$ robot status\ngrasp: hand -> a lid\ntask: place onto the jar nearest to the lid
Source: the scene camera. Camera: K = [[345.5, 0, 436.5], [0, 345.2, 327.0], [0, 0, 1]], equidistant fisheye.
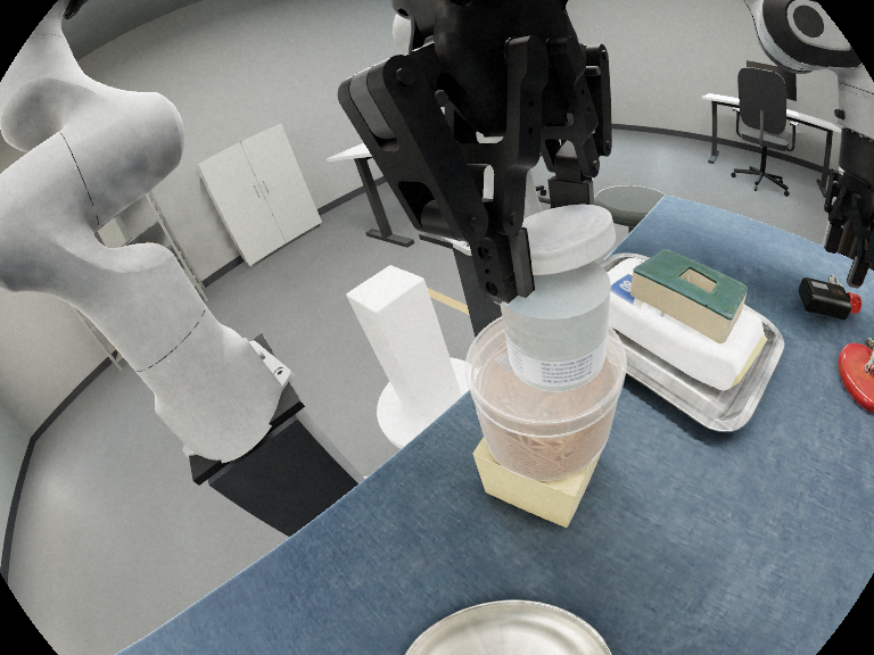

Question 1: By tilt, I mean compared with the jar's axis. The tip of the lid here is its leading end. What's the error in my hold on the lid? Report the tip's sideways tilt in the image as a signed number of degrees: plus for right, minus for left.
11°

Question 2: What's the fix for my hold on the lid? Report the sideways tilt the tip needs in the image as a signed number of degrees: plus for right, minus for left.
-11°

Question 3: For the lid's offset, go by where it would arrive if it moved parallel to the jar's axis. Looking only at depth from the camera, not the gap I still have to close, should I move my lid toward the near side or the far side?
Toward the near side.

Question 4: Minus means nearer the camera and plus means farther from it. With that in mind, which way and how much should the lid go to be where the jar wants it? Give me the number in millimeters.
-17.6 mm

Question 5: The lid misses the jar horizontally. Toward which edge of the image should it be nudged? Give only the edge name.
left

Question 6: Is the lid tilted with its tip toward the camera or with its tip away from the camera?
It's tilted 6° with its tip toward the camera.

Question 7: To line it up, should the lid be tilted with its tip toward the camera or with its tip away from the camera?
Tilt it 6° with its tip away from the camera.

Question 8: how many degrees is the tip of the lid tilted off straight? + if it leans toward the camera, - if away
+6°
